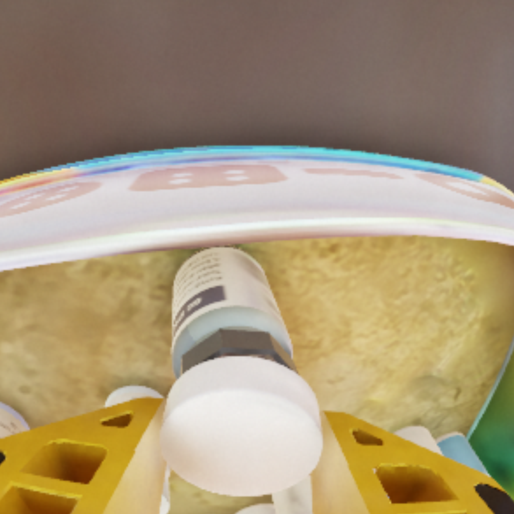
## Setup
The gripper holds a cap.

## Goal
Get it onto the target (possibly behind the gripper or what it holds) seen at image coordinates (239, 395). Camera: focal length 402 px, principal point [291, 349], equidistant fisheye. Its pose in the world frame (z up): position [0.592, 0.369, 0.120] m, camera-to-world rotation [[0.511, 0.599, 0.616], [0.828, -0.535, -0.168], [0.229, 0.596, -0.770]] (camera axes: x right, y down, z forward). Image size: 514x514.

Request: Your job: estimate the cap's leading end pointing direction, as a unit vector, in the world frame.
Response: [0.11, 0.14, -0.98]
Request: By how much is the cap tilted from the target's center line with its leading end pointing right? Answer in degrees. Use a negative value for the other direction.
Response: +10
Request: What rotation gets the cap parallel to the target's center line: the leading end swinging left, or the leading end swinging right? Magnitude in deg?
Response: 10° left
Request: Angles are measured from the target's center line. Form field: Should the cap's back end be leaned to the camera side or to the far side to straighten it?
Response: The back end should be leaned 2° to the far side.
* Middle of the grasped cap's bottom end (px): [242, 415]
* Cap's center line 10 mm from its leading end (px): [240, 450]
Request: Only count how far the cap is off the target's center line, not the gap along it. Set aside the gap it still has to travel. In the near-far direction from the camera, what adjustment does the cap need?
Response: Move it nearer the camera.
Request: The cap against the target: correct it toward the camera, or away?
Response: toward the camera
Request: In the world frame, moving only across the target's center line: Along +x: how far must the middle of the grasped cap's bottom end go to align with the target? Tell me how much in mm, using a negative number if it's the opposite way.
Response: -1.8
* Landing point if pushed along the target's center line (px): [239, 402]
